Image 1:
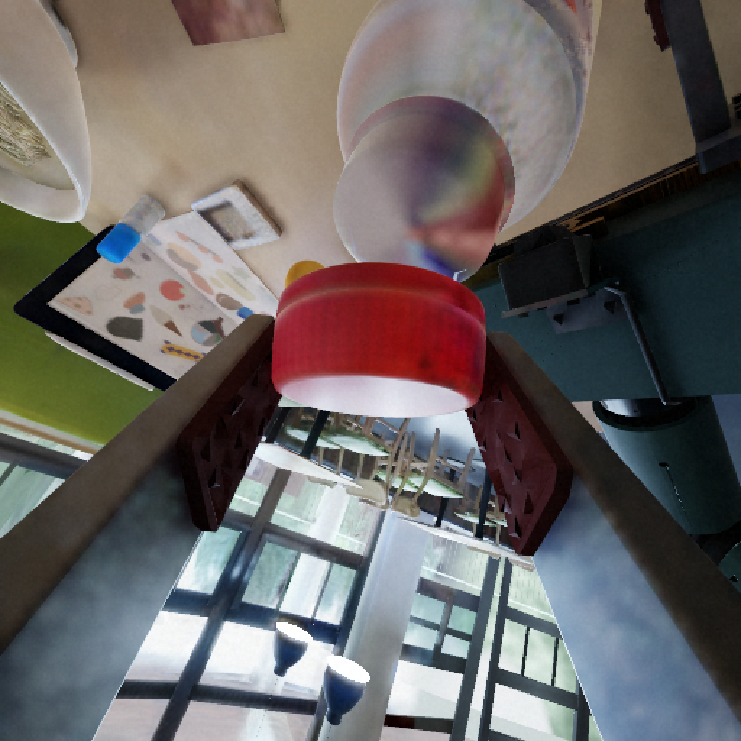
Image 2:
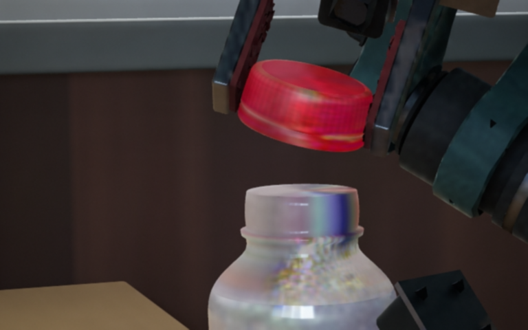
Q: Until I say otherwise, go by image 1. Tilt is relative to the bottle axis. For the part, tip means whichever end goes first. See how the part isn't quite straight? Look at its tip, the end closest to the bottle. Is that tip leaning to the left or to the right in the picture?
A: Left

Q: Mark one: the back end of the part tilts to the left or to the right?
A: right

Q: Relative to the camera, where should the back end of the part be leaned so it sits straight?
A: Toward the camera

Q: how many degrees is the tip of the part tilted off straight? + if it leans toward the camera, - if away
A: +6°

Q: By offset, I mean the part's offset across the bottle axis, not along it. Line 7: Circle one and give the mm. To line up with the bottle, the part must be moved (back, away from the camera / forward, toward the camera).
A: Forward, toward the camera, 5 mm

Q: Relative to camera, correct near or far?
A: Near
